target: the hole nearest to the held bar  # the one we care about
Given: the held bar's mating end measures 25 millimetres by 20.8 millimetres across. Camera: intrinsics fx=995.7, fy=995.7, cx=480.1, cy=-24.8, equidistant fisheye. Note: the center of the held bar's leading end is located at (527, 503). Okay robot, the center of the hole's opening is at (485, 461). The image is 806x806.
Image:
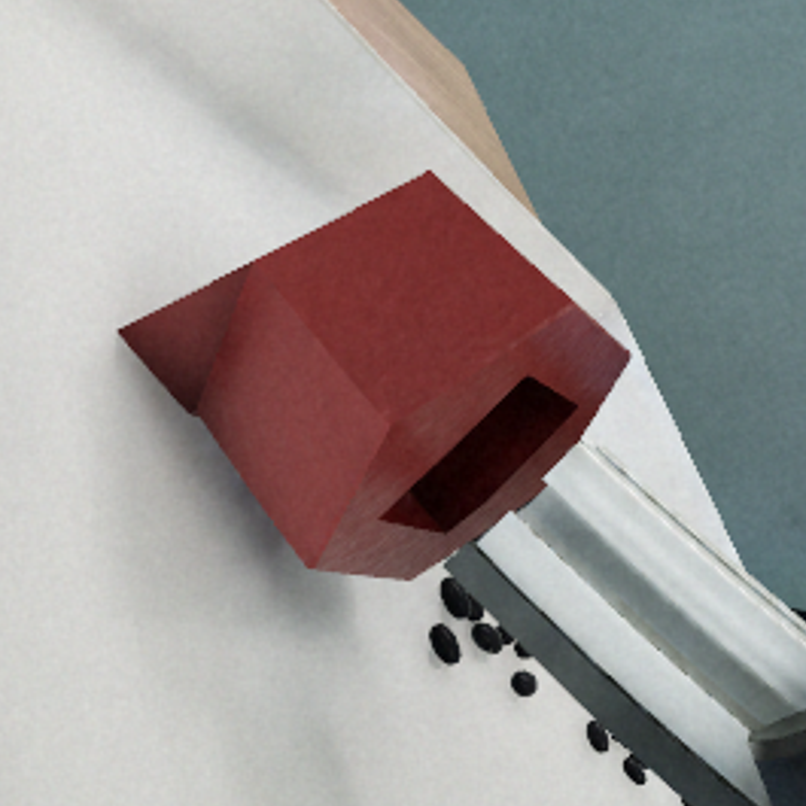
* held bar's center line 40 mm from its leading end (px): (734, 694)
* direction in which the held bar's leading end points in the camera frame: [-0.67, -0.51, 0.54]
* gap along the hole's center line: 8 mm
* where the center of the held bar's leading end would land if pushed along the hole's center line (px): (490, 464)
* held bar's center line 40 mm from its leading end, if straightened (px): (731, 699)
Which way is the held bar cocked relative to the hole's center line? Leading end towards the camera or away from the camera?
towards
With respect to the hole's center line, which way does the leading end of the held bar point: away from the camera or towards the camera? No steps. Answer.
towards
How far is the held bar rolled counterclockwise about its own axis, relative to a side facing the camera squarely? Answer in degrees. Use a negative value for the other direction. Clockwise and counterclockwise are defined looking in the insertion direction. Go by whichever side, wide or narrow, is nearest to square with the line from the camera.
11
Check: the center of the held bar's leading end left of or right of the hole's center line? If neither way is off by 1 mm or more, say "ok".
ok
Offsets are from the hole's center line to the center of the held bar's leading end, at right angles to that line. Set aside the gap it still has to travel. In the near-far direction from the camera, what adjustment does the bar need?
Move it nearer the camera.
